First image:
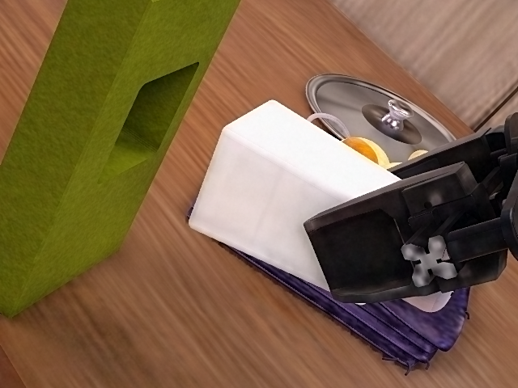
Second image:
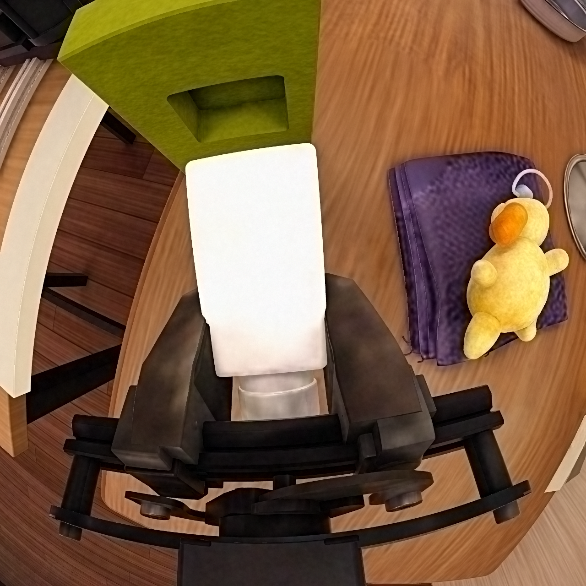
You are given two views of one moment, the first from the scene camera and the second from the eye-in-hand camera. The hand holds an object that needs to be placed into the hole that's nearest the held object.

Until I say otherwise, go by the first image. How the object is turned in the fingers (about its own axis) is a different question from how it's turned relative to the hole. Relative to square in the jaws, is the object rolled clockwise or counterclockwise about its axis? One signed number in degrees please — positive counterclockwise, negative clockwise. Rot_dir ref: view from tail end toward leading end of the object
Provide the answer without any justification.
2
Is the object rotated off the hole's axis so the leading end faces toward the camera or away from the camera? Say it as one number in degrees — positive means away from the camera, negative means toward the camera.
2
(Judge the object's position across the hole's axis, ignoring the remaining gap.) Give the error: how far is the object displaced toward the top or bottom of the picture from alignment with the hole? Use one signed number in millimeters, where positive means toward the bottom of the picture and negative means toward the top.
-4.0 mm
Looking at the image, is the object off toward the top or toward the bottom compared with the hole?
It's off toward the top of the image.
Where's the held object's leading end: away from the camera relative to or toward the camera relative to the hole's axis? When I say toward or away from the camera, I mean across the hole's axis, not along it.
Away
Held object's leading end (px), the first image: [228, 160]
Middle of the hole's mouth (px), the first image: [149, 122]
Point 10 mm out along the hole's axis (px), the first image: [176, 141]
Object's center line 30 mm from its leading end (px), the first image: [318, 208]
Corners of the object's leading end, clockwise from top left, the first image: [222, 124], [271, 96], [234, 191], [184, 227]
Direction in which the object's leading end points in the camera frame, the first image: [-0.85, -0.46, 0.24]
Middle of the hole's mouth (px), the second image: [234, 113]
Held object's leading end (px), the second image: [257, 176]
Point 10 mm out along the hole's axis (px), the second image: [235, 138]
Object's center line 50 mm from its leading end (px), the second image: [272, 346]
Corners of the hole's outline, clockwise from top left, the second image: [164, 96], [284, 74], [289, 130], [199, 143]
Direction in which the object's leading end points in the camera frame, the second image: [-0.10, -0.99, 0.08]
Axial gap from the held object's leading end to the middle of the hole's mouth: 24.7 mm
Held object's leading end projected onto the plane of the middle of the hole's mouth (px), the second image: [252, 108]
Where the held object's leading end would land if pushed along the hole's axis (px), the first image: [161, 114]
